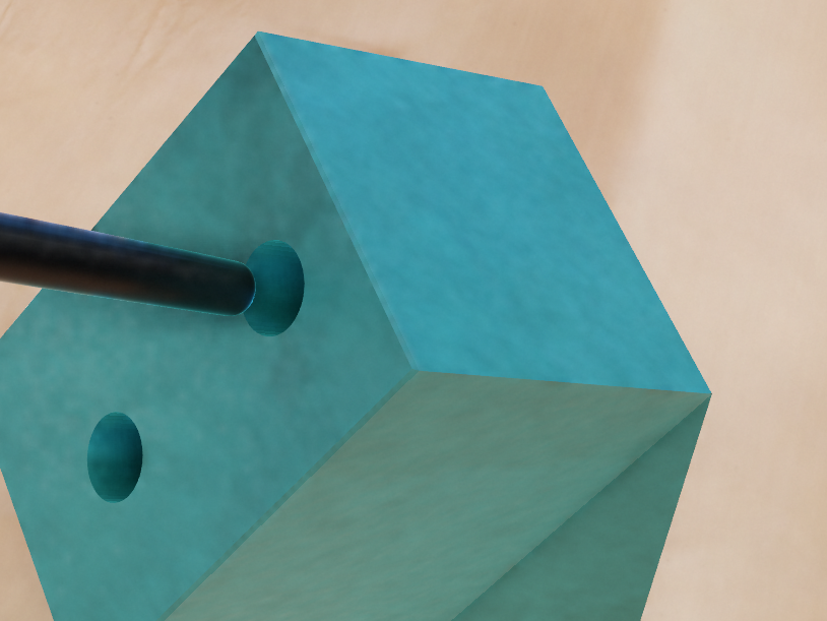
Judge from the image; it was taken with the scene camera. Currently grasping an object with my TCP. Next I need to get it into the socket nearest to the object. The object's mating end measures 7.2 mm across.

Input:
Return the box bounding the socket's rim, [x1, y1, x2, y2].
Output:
[240, 239, 304, 336]
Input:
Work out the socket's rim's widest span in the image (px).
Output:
97
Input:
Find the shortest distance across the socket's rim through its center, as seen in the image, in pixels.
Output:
63
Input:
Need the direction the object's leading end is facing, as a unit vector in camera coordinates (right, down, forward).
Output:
[0.74, 0.15, 0.65]
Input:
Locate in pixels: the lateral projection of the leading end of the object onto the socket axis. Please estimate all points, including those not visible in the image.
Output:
(259, 286)
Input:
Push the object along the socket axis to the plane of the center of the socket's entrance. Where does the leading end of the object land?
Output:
(255, 291)
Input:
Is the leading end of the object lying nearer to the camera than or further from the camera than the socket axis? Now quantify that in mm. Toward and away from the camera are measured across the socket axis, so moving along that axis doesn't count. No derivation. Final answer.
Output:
2.7 mm further
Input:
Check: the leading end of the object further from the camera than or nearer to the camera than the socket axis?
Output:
further
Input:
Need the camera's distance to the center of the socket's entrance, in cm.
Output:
27.9 cm
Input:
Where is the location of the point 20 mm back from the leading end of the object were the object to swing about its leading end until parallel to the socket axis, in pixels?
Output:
(107, 276)
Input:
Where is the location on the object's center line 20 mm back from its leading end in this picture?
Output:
(112, 267)
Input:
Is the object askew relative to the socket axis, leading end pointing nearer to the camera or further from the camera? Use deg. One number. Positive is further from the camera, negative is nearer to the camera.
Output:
2
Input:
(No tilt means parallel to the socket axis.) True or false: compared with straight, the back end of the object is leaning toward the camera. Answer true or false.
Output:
true
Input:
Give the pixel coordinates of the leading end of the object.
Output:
(243, 290)
